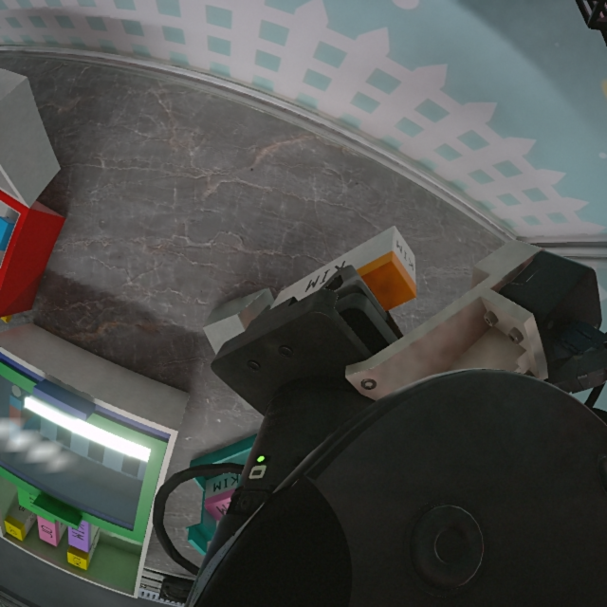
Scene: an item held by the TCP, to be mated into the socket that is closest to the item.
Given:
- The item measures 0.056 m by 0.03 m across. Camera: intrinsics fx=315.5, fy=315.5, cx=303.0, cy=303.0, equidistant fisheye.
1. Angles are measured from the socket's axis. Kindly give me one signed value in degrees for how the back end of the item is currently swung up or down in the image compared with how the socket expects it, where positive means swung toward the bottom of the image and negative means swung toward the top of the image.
-5°
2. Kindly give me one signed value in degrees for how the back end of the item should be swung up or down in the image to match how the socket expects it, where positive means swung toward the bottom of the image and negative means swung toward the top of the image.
+5°
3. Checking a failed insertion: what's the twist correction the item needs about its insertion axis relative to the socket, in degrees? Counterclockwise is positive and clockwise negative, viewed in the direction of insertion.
-15°
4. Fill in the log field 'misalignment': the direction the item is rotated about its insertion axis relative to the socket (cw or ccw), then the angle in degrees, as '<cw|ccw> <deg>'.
ccw 15
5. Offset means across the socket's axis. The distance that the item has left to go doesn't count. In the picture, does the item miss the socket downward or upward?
It misses upward in the picture.
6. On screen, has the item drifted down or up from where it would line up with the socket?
Up
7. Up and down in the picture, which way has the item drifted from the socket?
Up
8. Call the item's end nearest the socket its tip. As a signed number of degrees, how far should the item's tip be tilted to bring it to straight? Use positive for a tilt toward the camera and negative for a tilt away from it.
+21°
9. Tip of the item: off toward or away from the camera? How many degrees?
Away, 21°
